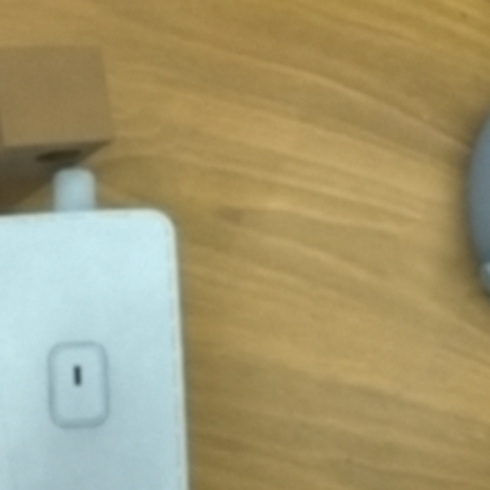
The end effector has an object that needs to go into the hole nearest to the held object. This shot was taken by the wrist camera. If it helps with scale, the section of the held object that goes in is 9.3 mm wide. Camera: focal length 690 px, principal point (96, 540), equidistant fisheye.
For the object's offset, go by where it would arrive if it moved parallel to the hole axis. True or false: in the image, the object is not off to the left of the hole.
True
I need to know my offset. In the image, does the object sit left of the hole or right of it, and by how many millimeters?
Right of it, 2.7 mm
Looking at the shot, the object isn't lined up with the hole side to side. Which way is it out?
Right
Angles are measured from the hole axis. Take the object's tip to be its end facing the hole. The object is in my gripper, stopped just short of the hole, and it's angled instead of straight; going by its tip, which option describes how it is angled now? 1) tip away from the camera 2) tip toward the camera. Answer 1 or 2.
1
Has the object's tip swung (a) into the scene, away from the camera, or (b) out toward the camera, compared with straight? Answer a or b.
a
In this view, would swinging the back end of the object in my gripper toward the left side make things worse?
Yes
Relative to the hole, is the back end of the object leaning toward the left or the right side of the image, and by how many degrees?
Toward the left side, 6 degrees
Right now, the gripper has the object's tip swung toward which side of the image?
Right
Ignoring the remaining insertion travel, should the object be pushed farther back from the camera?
No.
